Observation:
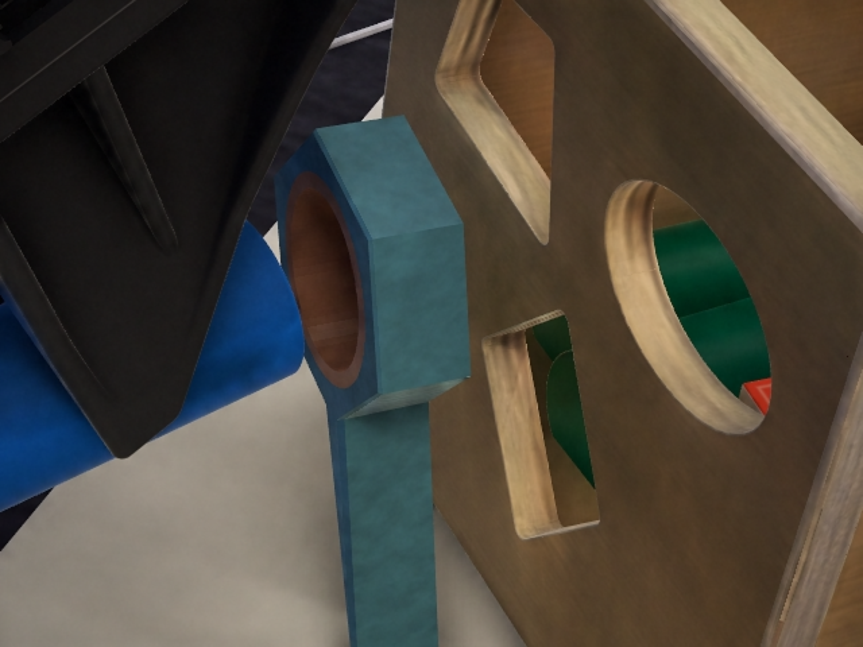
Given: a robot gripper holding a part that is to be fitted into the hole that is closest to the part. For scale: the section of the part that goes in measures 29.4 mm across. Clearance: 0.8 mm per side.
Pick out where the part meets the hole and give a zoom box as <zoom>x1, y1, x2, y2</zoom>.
<zoom>0, 0, 520, 520</zoom>
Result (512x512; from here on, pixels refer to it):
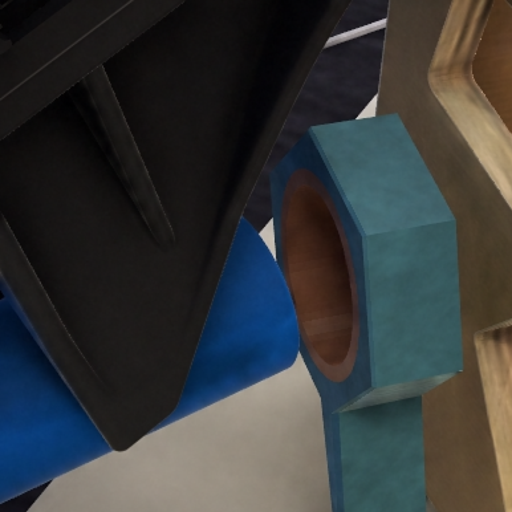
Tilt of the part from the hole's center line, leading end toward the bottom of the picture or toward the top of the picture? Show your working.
Leading end at [253, 287]
30 mm back along its center line: [95, 358]
If it were straight, that would be at [79, 319]
The difference has a component of 41.1 px toward the bottom of the picture
At about 6.18 px/mm, that's 41.1 / 6.18 = 6.7 mm
Its tail end leans asin(6.7 / 30) = 13° that way, so its leading end points toward the top of the picture
Final answer: up
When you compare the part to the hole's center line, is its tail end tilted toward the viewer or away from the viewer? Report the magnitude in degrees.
5° toward
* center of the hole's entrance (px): [318, 275]
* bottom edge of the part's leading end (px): [287, 368]
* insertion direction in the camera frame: [0.92, -0.18, 0.36]
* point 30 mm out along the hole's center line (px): [147, 307]
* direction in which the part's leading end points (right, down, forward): [0.82, -0.39, 0.42]
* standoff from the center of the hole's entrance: 11.6 mm
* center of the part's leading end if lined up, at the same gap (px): [253, 287]
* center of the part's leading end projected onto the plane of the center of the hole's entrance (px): [318, 275]
